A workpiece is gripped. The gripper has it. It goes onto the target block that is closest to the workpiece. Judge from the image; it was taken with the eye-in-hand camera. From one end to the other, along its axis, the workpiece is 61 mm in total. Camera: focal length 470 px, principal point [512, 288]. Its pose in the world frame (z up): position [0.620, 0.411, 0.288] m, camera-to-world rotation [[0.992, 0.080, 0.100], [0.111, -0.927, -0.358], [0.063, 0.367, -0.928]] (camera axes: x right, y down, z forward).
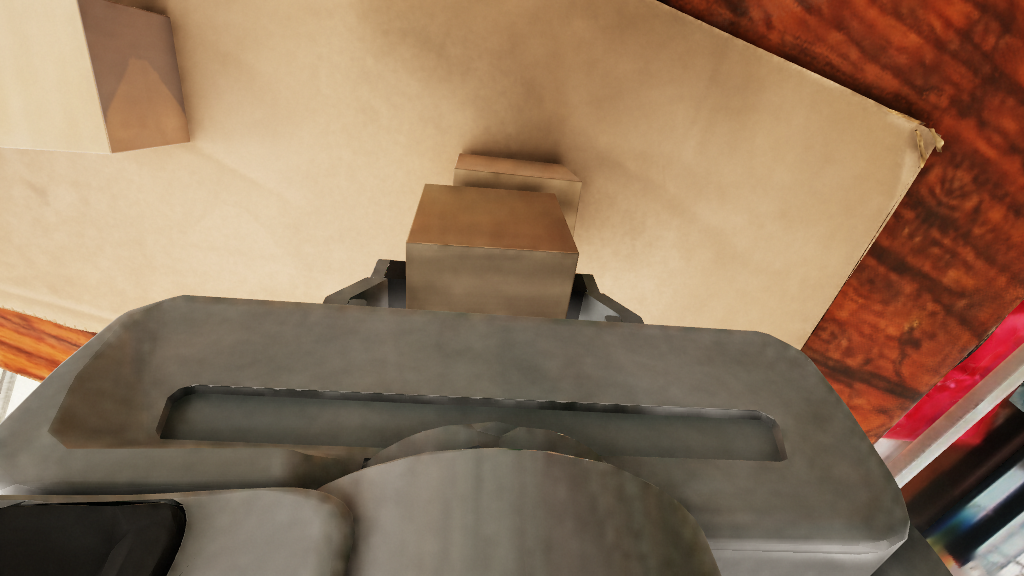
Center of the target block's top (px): [512, 235]
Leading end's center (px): [485, 247]
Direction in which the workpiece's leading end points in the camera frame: [-0.06, -0.51, 0.86]
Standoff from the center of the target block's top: 5.5 mm
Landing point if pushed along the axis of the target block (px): [485, 244]

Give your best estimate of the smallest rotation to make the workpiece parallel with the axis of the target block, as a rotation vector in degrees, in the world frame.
[-9, -1, 0]

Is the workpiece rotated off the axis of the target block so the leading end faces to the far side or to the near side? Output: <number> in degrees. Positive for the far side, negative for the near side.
-9

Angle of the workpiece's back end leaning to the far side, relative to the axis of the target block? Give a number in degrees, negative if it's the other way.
9

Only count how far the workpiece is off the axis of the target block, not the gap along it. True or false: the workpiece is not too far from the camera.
False

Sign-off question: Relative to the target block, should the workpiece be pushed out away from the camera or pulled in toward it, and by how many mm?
In toward the camera, 2.5 mm

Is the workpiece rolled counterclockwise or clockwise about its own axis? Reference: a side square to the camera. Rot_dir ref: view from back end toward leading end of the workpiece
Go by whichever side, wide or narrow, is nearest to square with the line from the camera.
Clockwise

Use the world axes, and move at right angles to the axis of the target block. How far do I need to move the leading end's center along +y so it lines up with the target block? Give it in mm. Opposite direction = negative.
5.6

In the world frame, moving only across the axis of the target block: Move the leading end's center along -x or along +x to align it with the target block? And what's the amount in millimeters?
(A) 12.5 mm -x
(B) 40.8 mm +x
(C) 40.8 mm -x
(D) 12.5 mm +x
D

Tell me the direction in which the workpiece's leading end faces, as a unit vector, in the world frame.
[-0.02, 0.16, -0.99]

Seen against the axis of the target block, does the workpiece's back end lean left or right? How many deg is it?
Left, 1 degree
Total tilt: 9 degrees
